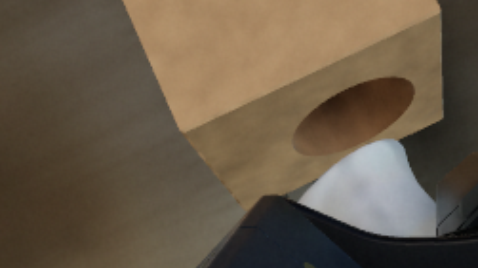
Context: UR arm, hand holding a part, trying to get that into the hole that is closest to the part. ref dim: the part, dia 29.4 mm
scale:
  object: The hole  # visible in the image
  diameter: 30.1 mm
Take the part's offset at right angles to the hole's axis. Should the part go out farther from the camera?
Yes
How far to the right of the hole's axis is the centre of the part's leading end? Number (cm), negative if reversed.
-0.90
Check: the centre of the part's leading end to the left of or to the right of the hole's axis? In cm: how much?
Left, 0.90 cm
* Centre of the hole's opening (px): (354, 118)
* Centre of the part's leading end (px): (342, 192)
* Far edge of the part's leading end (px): (354, 212)
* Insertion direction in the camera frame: [-0.43, -0.86, 0.29]
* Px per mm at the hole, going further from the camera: 1.8
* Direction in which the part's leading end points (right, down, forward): [-0.63, -0.72, 0.28]
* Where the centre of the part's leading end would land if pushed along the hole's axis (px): (300, 105)
